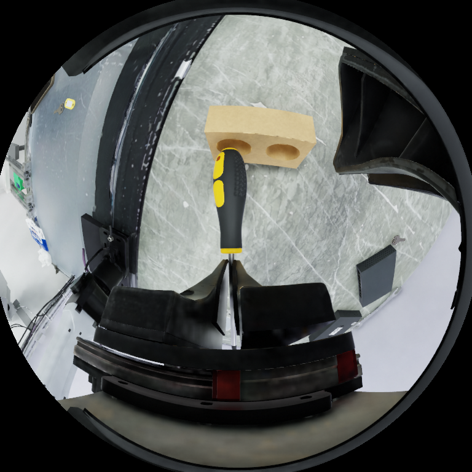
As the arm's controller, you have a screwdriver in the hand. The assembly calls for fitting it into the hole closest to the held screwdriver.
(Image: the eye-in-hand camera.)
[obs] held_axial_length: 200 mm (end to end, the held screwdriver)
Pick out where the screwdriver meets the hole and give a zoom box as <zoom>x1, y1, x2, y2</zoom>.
<zoom>160, 100, 310, 250</zoom>
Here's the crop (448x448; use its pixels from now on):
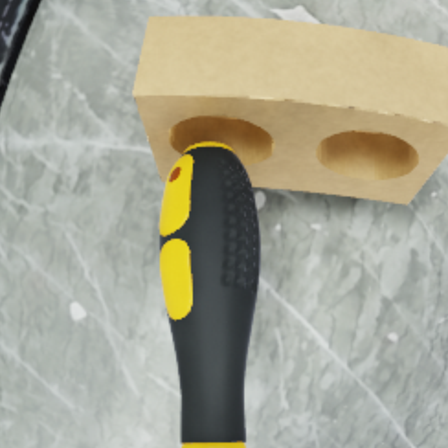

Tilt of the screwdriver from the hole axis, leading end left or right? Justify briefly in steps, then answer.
Leading end at (208, 153)
50 mm back along its center line: (210, 289)
If it were straight, that would be at (195, 292)
The difference has a component of 15.1 px right
At about 3.22 px/mm, that's 15.1 / 3.22 = 4.7 mm
Its back end leans asin(4.7 / 50) = 5° that way, so its leading end points left
So: left

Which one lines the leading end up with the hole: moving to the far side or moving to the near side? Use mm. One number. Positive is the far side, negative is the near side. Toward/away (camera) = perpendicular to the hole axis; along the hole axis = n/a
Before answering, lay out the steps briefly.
Leading end at (208, 153), hole at (221, 142)
Gap along the axis ≈ 3.9 mm
Pushed straight in, it lands at (209, 144)
Its miss has a component of 2.6 px to the far side
Scale that way ≈ 1.44 px/mm
Offset = 2.6 / 1.44 = 1.8 mm
So: -1.8

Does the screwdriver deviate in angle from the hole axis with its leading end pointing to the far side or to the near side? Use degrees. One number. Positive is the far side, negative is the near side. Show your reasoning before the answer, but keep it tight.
If it were straight, the screwdriver would be seen about 61° from end-on
It's seen about 56° from end-on
Its back end leans 61 - 56 = 5° to the near side, so its leading end points to the far side
So: 5
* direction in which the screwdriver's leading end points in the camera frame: [-0.02, -1.00, 0.09]
